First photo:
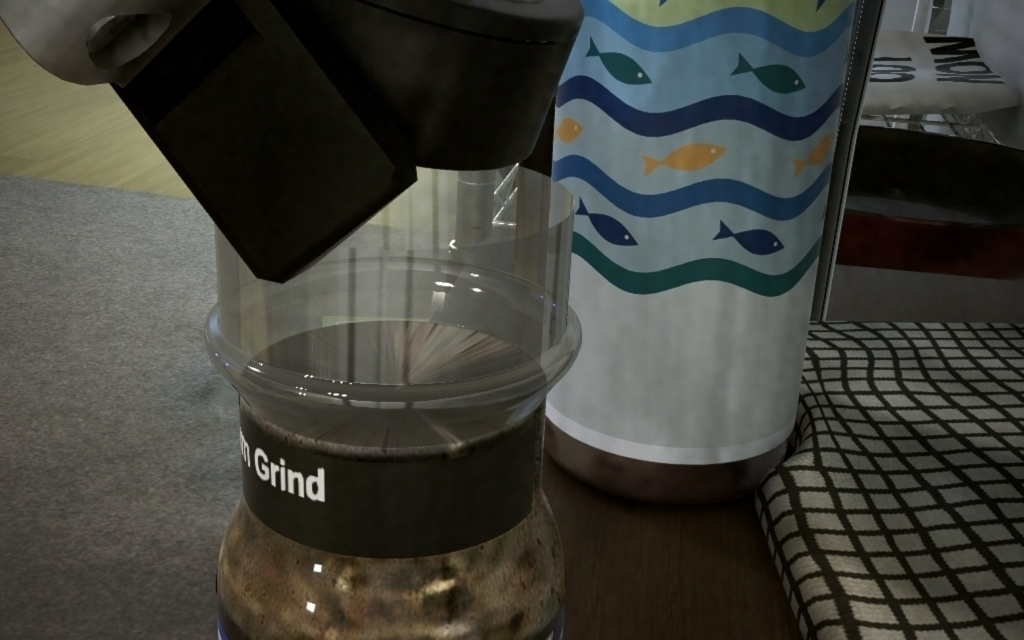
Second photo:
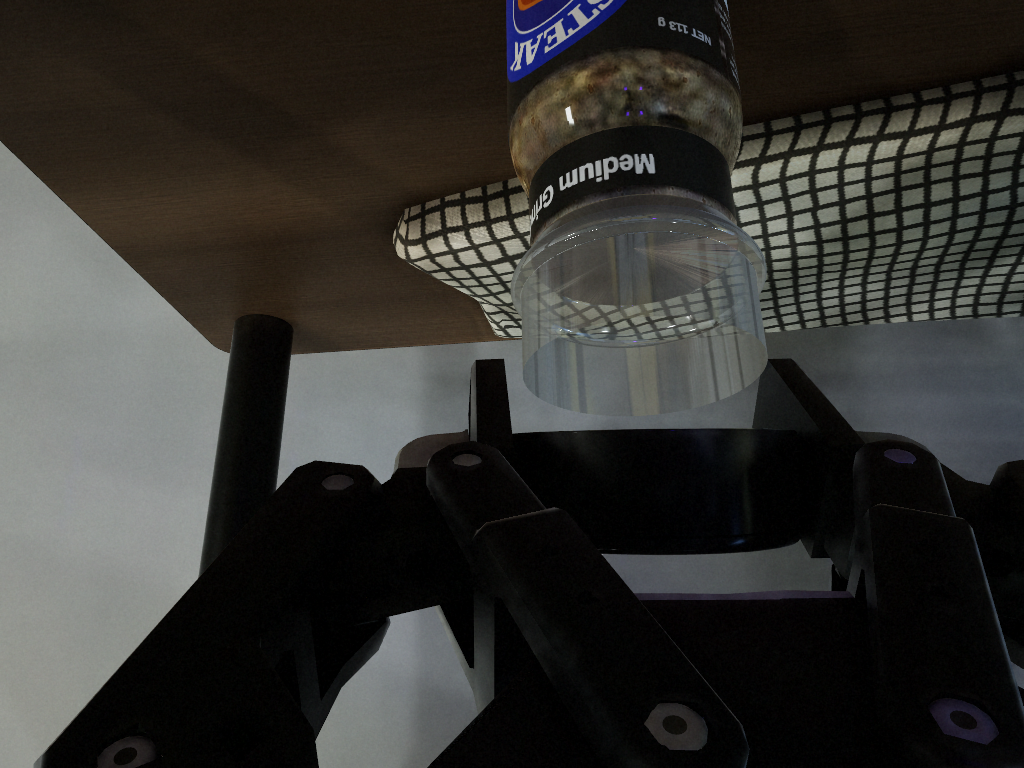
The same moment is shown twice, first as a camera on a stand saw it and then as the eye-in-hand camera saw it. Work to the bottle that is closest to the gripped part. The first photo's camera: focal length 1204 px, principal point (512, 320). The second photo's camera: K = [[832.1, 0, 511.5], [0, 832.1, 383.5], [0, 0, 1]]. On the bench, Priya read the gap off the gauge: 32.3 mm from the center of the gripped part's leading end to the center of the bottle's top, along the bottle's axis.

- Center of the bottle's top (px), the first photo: (395, 313)
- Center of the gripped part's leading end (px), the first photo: (345, 77)
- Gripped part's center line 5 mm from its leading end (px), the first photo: (357, 40)
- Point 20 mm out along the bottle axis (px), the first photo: (397, 173)
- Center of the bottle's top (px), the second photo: (636, 296)
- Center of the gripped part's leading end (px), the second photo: (647, 433)
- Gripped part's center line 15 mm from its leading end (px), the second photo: (649, 515)
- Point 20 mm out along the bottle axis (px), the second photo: (643, 385)
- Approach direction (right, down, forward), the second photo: [-0.01, -0.92, 0.39]
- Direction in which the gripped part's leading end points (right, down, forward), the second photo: [-0.01, -1.00, 0.09]
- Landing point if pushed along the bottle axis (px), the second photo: (634, 279)
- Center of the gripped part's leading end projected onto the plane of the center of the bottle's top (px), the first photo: (347, 309)

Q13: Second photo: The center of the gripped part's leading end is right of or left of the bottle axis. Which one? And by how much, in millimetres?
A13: Left, 0.1 mm

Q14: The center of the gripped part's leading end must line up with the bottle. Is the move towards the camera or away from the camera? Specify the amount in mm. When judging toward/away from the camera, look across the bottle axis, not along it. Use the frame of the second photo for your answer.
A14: Away, 6.8 mm

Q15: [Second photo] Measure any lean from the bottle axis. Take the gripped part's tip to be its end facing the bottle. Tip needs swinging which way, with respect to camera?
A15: Away from the camera.

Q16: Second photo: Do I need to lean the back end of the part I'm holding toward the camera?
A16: Yes.

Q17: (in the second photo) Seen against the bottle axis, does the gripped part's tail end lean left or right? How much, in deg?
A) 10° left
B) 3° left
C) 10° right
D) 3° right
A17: B

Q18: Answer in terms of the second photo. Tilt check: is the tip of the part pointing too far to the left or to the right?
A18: right

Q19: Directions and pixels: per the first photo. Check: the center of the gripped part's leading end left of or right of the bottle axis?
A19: Left
